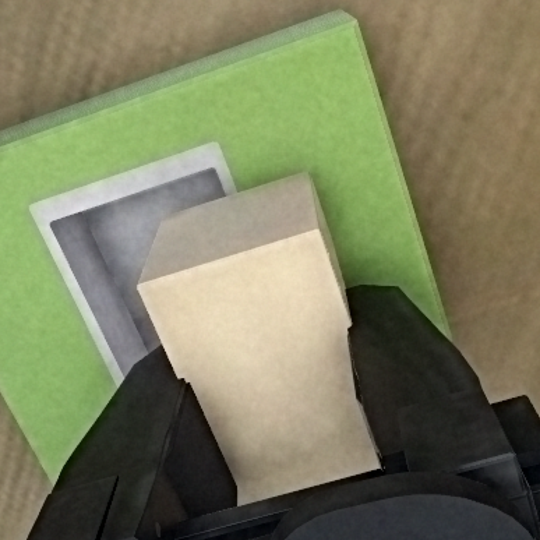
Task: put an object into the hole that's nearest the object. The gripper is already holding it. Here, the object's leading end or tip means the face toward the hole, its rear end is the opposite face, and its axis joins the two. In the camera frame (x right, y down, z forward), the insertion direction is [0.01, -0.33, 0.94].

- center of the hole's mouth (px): (195, 342)
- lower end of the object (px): (286, 331)
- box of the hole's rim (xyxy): [48, 166, 325, 489]
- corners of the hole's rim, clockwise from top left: (48, 222), (214, 166), (325, 448), (178, 489)
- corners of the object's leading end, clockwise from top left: (162, 215), (308, 168), (396, 433), (267, 468)
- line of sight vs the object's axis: 30°
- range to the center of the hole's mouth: 14.4 cm
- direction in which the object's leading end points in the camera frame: [0.00, -0.34, 0.94]
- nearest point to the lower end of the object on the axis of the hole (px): (194, 345)
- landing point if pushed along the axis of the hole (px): (286, 327)

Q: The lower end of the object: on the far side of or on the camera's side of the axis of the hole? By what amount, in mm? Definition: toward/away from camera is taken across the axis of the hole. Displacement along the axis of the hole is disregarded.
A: camera's side, 5.8 mm

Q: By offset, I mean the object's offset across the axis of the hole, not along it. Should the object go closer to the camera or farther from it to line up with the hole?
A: Farther

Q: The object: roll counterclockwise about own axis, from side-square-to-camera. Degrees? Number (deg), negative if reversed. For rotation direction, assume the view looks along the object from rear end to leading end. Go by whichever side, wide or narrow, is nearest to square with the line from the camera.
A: 16
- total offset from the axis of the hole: 19.3 mm
